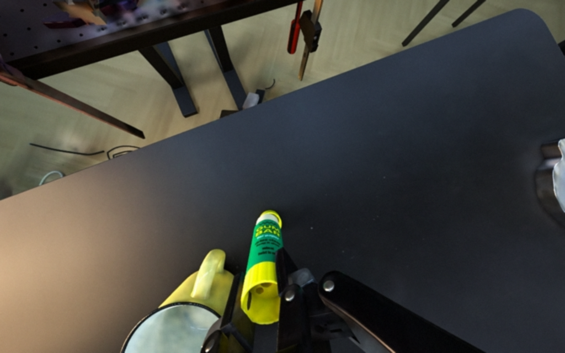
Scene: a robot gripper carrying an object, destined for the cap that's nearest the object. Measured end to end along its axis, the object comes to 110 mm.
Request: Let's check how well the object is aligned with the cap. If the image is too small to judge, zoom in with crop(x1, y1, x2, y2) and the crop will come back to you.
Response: crop(200, 190, 310, 300)
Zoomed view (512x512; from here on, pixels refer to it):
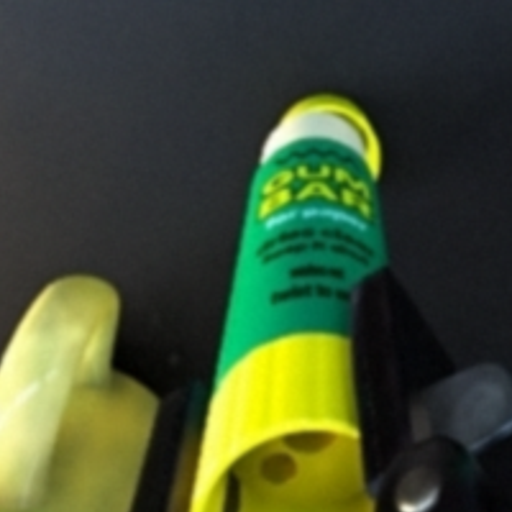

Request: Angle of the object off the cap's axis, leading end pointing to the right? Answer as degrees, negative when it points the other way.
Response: 0

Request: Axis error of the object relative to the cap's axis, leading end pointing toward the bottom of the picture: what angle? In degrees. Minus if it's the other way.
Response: -14

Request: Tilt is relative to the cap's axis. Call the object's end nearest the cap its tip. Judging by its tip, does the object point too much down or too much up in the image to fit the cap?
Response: up

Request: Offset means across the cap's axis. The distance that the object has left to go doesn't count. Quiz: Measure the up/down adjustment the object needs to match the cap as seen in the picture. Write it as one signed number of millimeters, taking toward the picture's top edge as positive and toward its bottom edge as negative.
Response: -3.8 mm

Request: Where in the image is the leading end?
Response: [315, 153]

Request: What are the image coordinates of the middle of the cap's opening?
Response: [325, 160]

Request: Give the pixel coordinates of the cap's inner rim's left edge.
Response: [276, 161]

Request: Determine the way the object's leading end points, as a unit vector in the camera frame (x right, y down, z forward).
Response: [-0.08, -0.15, 0.99]

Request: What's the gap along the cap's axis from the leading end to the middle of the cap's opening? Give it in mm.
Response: Can't tell exactly from nearly end-on: about 7 to 30 mm. A side view would settle it.

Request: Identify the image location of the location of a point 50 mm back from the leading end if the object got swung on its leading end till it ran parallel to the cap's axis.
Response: [314, 199]

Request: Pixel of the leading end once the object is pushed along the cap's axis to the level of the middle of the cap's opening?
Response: [315, 146]
